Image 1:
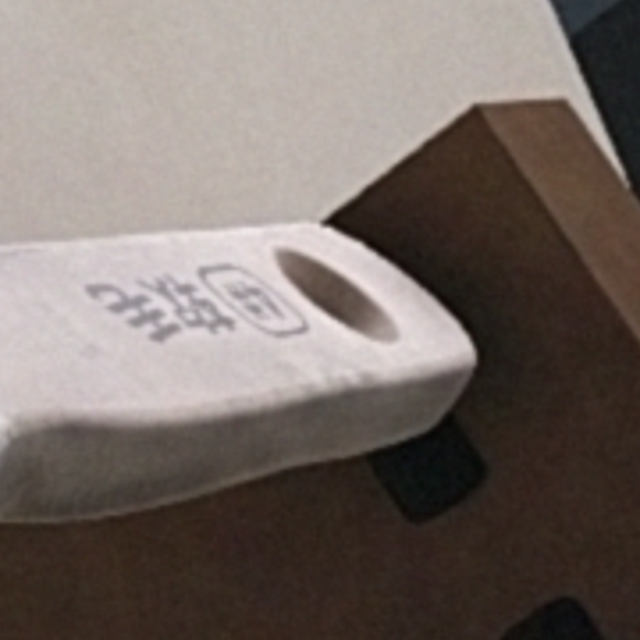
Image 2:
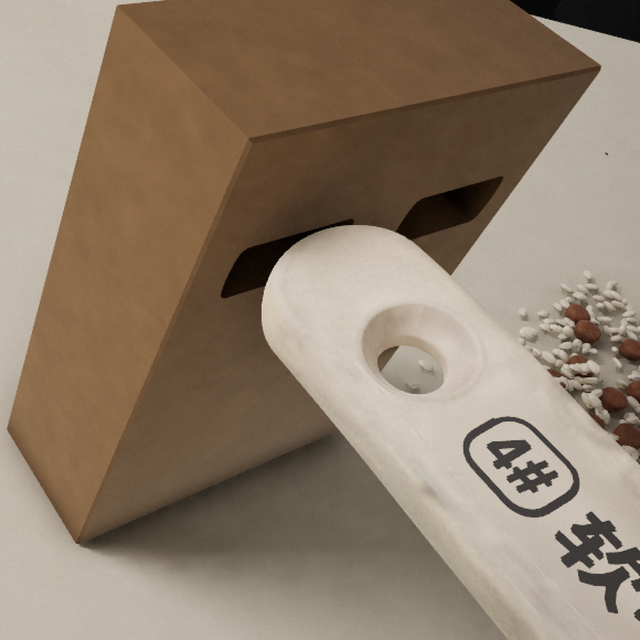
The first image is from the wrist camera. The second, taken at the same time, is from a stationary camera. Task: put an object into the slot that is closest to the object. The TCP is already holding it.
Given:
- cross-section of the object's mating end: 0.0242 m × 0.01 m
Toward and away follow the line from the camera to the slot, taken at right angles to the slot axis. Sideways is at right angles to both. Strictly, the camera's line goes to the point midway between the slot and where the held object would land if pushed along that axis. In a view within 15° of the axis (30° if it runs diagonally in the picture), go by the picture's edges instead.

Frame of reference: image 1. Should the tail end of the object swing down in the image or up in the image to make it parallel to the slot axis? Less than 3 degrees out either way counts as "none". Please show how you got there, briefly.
Leading end at (394, 320)
50 mm back along its center line: (192, 360)
If it were straight, that would be at (192, 371)
The difference has a component of 10.5 px up in the image
At about 11.49 px/mm, that's 10.5 / 11.49 = 0.9 mm
Its tail end leans asin(0.9 / 50) = 1° that way, so its leading end points down in the image
Final answer: none

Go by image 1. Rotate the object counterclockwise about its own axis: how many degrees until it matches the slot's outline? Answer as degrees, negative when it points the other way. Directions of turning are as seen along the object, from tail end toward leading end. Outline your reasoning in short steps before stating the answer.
Across its leading end, its midline runs from (349, 283) to (441, 359)
Matched to the slot, that would run from (361, 270) to (428, 371)
So it's rolled about 17° counterclockwise
Final answer: -17

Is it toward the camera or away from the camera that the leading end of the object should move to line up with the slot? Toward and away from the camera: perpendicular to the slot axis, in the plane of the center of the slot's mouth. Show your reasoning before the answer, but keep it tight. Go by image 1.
Image 1: leading end at (394, 320), slot at (387, 405)
Image 2: leading end at (300, 252), slot at (288, 258)
Let g be the gap along the axis, d the offset away from image 1's camera, and s the offset downward in image 1
s ≈ -8.2 mm
In image 1 it looks -3.4 mm out along the axis: 0.37 g + 0.93 d + 0.03 s = -3.4
In image 2 it looks 0.6 mm out along the axis: 0.9 g + 0.17 d + 0.39 s = 0.6
Solving: g = 5.3 mm, d = -5.5 mm
Final answer: Away
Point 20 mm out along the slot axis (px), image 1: (315, 429)
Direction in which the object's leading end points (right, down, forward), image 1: [0.40, -0.03, 0.92]
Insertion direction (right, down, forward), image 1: [0.40, -0.05, 0.92]
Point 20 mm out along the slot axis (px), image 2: (373, 349)
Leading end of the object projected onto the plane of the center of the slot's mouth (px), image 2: (278, 228)
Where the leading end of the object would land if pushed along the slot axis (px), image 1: (412, 316)
